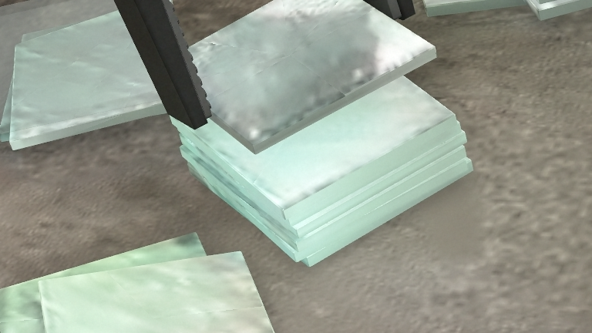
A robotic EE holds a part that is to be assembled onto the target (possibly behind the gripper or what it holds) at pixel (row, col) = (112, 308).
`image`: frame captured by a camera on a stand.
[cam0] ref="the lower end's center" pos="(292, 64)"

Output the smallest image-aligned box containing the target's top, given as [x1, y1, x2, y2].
[168, 24, 456, 210]
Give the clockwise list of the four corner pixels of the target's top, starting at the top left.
(168, 113), (335, 24), (456, 112), (278, 210)
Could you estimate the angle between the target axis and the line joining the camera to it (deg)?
56°
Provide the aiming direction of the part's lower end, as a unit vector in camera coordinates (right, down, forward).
[0.24, 0.81, 0.53]
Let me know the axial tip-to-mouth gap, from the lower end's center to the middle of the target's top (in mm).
18 mm
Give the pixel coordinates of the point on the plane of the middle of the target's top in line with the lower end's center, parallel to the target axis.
(306, 113)
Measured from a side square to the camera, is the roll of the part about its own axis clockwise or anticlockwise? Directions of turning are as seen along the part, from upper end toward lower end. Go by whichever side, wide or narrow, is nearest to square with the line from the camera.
Anticlockwise
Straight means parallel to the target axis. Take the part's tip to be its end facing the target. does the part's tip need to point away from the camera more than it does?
yes
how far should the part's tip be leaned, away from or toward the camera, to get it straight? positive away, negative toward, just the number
+3°
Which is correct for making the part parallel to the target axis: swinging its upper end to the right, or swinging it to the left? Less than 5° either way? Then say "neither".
neither
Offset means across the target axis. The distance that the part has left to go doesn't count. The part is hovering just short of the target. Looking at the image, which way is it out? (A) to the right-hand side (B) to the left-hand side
B
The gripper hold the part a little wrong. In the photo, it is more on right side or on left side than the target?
Left side
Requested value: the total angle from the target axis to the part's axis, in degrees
3°
